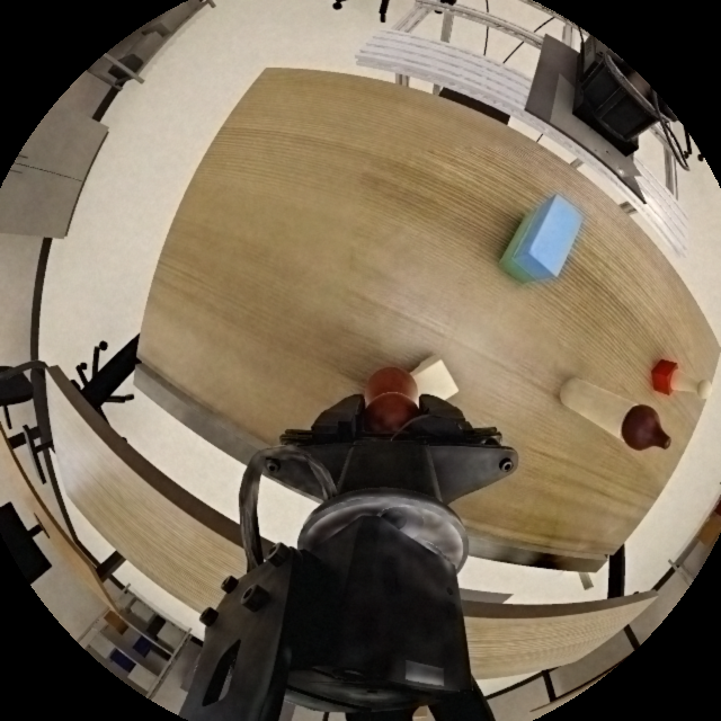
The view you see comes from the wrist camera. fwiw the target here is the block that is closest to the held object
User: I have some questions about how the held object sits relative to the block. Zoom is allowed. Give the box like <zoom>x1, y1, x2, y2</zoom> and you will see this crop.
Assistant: <zoom>290, 260, 530, 500</zoom>
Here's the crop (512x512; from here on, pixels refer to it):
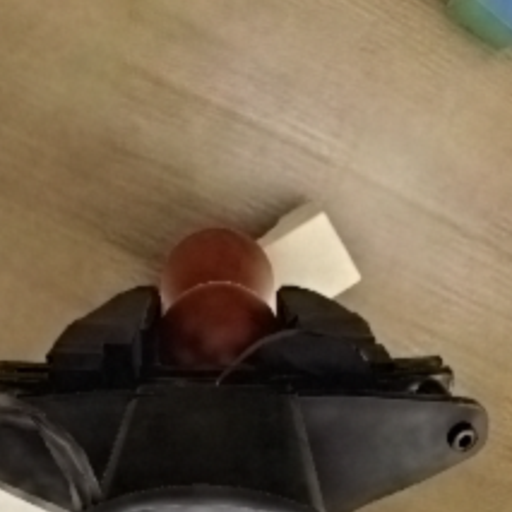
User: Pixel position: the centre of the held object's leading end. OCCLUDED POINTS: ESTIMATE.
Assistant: (217, 282)
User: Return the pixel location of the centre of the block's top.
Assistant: (269, 291)
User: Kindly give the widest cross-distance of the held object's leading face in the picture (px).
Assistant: 112 px
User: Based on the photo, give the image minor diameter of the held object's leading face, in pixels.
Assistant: 107 px
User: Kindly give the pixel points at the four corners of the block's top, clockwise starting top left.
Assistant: (173, 301), (323, 210), (363, 279), (216, 365)
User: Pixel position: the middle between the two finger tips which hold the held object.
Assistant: (219, 323)
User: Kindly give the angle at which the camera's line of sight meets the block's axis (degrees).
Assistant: 18°
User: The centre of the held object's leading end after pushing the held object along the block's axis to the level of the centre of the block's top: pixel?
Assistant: (217, 279)
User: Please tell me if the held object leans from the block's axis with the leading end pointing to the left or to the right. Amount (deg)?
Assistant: left, 1°
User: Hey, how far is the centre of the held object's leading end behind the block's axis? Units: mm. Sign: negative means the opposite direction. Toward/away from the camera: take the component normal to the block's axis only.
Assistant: -7.0
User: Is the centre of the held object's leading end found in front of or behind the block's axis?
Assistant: in front
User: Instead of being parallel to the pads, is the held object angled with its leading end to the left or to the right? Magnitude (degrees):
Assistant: left, 1°
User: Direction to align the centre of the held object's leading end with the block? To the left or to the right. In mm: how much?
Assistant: right, 17.5 mm
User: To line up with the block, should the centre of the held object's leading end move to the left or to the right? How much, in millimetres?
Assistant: right, 17.5 mm
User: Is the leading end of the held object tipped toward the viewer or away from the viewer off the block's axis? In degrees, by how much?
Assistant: 0°
